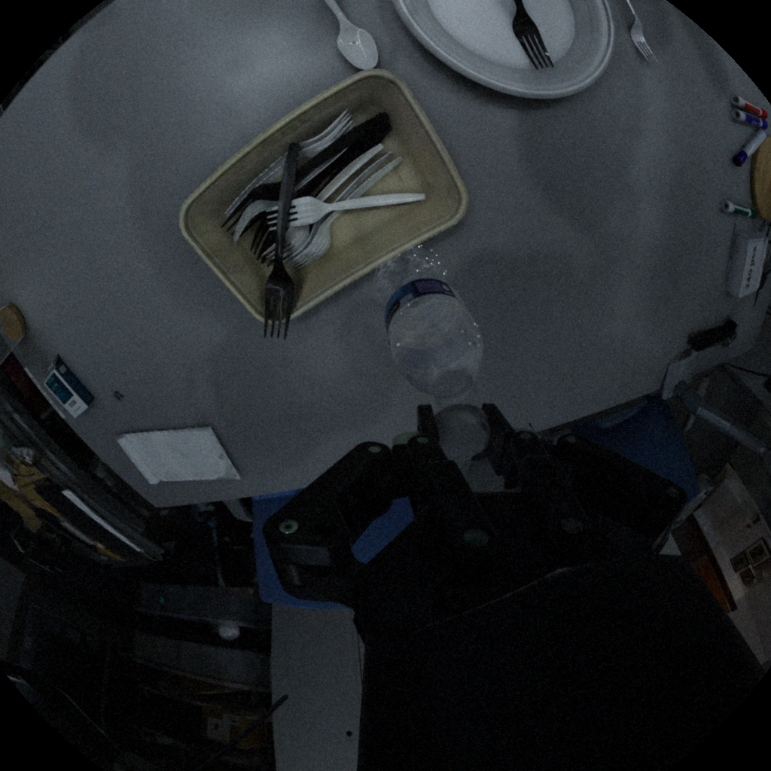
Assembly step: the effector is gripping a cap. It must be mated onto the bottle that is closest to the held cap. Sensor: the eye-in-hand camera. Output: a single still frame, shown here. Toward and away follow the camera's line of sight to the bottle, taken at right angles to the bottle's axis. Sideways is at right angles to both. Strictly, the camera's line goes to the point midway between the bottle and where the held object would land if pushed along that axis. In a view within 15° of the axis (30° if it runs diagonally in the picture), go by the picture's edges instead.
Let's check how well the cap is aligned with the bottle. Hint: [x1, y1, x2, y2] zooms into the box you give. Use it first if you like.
[410, 360, 530, 480]
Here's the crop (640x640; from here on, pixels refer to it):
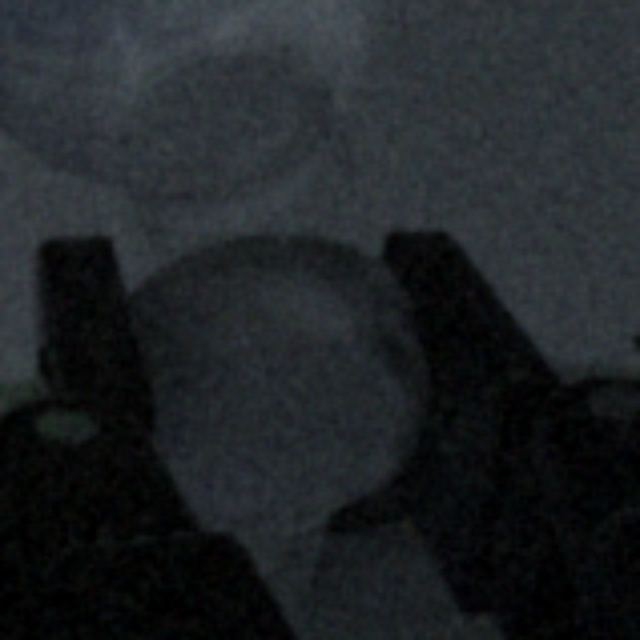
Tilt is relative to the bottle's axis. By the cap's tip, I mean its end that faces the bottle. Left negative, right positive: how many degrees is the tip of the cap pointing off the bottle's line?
7°
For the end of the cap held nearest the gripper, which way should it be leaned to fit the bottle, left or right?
right
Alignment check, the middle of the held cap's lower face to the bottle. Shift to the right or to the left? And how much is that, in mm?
4.0 mm right
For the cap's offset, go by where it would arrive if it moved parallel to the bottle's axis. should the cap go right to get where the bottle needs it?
yes
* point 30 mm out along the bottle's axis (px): (330, 417)
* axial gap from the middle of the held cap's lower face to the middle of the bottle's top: 20.4 mm
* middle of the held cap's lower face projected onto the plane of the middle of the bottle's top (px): (206, 194)
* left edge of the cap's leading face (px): (106, 377)
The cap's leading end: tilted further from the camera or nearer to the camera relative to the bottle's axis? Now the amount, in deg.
1° nearer
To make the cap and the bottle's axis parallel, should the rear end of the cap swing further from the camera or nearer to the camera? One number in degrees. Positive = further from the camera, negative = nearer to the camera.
-1
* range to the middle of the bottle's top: 18.2 cm
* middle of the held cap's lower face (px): (256, 337)
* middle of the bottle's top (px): (249, 199)
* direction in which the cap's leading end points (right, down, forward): [0.01, -0.68, 0.73]
